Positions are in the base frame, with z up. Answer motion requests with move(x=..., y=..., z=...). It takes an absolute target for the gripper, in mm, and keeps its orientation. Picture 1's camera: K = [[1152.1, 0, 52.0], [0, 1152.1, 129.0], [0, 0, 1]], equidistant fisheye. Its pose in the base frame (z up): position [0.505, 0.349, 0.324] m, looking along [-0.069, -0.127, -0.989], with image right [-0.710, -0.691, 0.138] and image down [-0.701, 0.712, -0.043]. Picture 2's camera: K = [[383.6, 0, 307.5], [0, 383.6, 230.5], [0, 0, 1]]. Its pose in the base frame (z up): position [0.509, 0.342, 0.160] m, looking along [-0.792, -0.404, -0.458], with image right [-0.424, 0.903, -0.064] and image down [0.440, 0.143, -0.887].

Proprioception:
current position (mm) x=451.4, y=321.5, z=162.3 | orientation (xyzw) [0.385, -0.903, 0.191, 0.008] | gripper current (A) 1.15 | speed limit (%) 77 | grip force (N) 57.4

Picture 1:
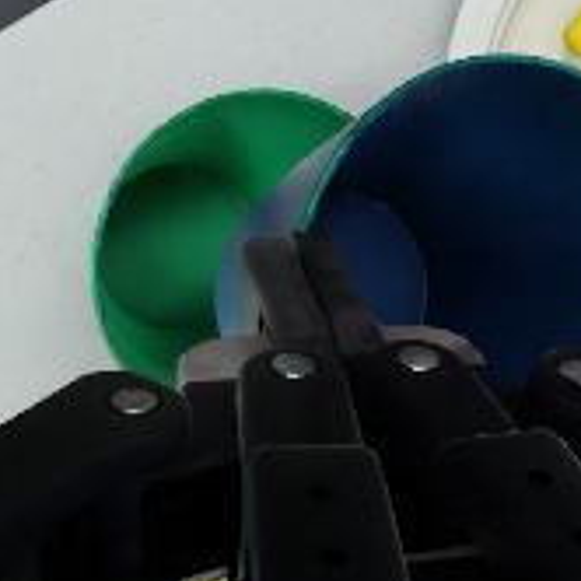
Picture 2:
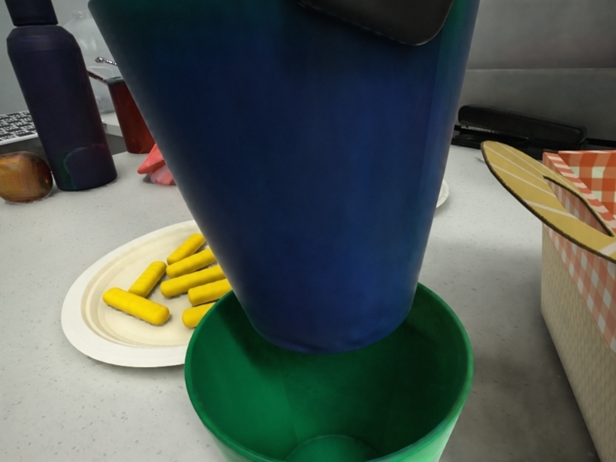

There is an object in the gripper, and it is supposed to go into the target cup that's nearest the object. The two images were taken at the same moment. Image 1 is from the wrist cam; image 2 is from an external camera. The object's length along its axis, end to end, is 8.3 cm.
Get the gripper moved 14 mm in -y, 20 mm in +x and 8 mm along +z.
move(x=471.4, y=307.5, z=170.3)
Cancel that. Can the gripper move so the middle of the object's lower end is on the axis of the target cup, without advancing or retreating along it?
move(x=464.4, y=325.7, z=162.3)
